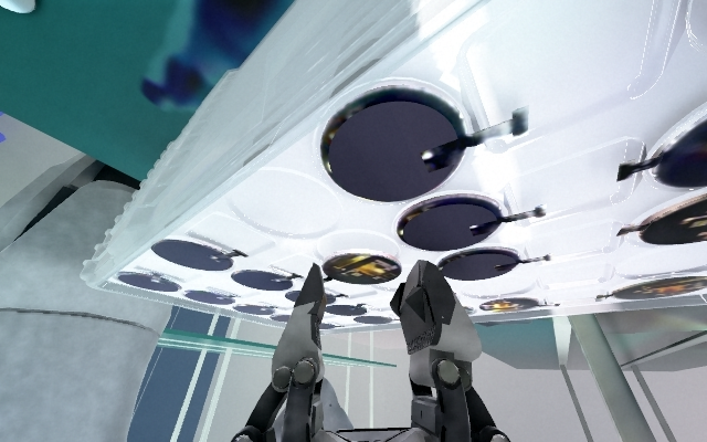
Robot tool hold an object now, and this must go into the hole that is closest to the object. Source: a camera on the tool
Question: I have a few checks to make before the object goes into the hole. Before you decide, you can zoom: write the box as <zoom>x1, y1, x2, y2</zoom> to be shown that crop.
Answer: <zoom>300, 180, 450, 330</zoom>
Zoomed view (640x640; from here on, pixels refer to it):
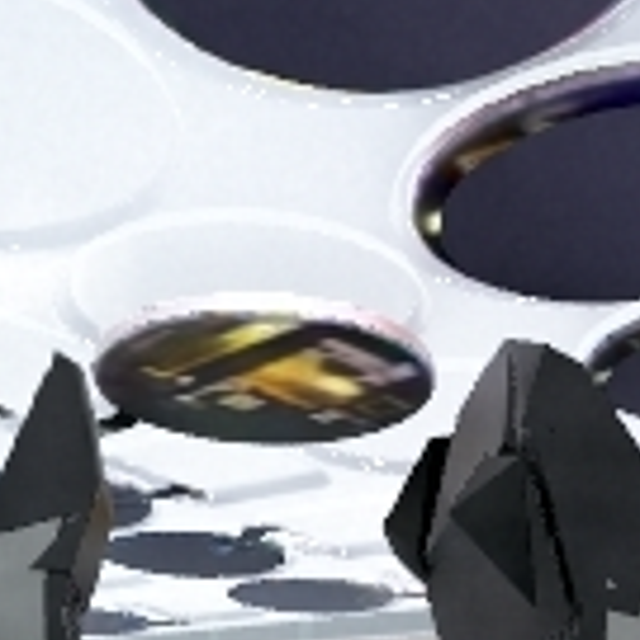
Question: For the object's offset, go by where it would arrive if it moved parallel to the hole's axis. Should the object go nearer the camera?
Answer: Yes
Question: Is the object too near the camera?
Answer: No
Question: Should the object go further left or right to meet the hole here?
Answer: left
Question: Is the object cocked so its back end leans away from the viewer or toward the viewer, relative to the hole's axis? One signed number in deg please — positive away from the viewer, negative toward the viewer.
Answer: 0
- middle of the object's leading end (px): x=262, y=367
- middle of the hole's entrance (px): x=241, y=317
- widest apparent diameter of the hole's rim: 370 px
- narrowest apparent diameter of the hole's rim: 161 px
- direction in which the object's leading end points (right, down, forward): [0.04, -0.83, 0.56]
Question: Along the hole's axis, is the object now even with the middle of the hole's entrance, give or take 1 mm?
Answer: no
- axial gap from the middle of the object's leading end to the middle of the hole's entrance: 0.005 m
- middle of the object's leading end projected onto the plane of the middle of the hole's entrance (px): x=263, y=336
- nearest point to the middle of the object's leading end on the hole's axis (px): x=240, y=350
